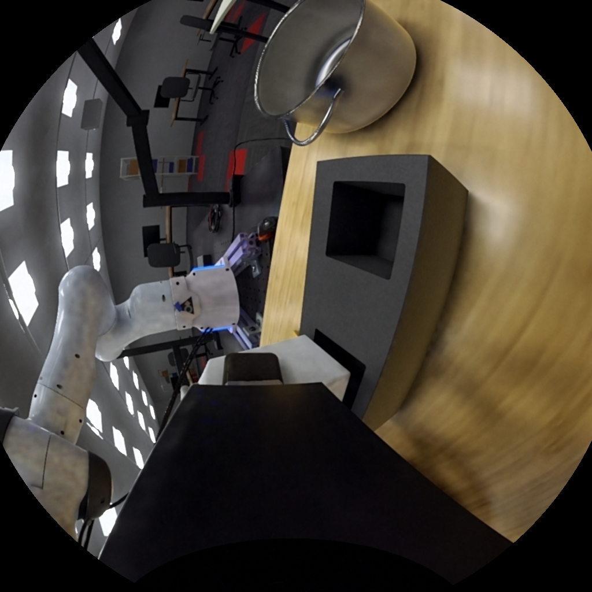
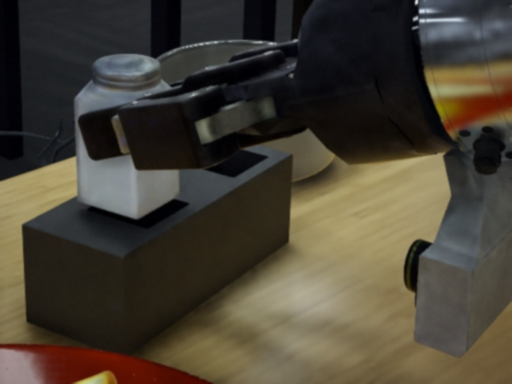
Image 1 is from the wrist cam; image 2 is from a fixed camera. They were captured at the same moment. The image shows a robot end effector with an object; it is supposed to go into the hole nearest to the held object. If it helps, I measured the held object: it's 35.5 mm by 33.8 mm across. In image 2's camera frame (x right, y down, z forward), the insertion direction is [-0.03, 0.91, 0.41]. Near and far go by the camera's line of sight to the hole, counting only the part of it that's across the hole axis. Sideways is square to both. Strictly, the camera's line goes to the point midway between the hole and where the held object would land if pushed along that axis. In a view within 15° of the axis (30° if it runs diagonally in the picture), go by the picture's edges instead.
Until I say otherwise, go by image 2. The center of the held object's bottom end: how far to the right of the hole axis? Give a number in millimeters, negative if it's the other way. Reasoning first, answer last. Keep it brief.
Leading end at (128, 198), hole at (138, 206)
Gap along the axis ≈ 4.6 mm
Pushed straight in, it lands at (128, 207)
Its miss has a component of 9.6 px to the left
Scale that way ≈ 2.12 px/mm
Offset = 9.6 / 2.12 = 4.5 mm
=> -4.5
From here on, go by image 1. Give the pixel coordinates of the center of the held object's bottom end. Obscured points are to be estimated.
(320, 377)
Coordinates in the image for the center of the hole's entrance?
(332, 372)
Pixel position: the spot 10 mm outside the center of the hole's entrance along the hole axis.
(317, 379)
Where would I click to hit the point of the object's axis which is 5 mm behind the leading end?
(313, 380)
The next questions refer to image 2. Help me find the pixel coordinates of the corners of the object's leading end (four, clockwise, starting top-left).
(76, 201), (120, 178), (180, 195), (137, 220)
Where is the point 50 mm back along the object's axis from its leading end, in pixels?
(127, 98)
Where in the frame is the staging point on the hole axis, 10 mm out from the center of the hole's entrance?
(138, 187)
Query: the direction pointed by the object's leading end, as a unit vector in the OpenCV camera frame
[-0.03, 0.91, 0.41]
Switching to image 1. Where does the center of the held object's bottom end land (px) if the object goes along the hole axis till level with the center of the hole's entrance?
(327, 374)
